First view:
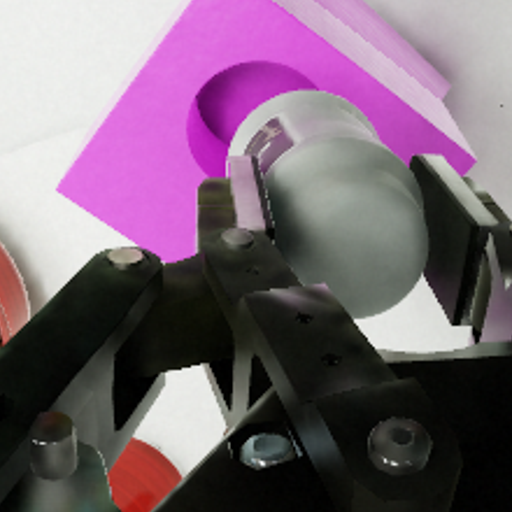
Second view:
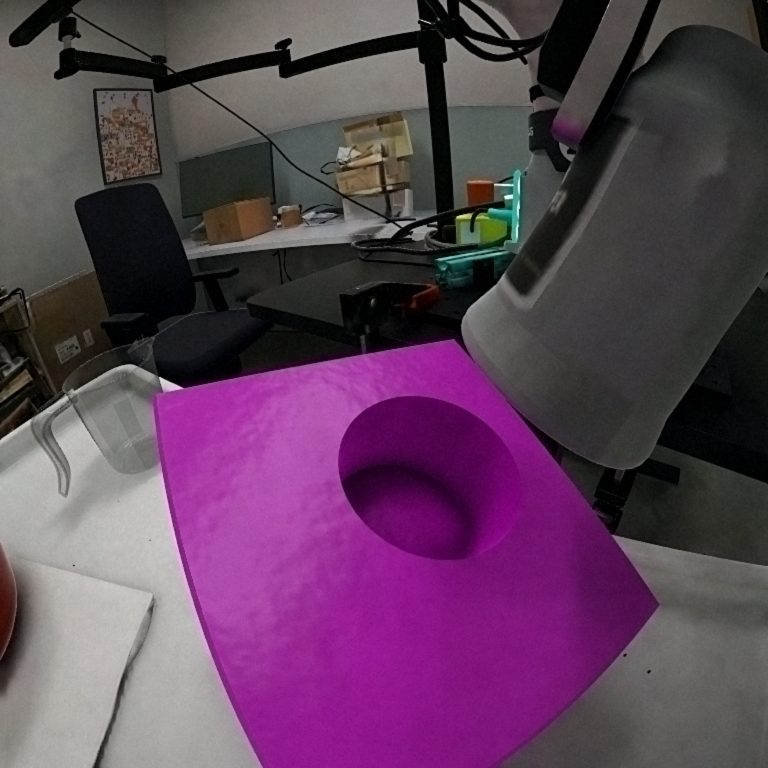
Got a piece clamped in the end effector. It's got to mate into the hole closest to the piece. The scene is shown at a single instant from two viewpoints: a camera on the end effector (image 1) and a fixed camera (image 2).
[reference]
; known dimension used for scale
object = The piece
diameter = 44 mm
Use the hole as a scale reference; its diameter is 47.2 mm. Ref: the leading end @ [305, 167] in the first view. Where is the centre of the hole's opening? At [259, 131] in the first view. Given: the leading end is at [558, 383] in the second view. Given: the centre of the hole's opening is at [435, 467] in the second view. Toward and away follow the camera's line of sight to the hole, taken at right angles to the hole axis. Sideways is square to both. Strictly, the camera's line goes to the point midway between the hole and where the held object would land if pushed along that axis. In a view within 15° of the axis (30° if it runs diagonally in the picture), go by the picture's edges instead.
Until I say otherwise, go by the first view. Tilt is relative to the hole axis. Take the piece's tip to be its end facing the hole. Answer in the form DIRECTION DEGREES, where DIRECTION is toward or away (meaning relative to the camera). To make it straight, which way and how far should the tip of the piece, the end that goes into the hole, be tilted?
toward 11
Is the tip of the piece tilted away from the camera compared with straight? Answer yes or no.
yes
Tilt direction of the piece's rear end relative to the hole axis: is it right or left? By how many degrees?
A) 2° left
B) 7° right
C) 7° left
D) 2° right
B
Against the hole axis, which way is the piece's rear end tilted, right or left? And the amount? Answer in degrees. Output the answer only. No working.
Right, 7°
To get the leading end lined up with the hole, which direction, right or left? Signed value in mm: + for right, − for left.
-13.1
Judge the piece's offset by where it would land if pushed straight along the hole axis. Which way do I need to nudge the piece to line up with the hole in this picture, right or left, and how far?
Left, 13.1 mm
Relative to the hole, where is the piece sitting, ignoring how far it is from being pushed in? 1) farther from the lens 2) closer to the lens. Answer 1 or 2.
2
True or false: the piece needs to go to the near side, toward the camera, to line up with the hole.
False
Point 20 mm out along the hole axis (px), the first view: [258, 156]
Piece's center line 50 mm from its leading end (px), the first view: [340, 224]
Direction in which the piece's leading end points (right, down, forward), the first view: [-0.01, -0.22, 0.98]
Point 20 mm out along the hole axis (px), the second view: [466, 414]
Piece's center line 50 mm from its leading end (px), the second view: [700, 157]
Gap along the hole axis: 34.7 mm
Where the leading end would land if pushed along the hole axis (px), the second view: [485, 480]
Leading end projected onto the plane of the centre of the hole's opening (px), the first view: [299, 121]
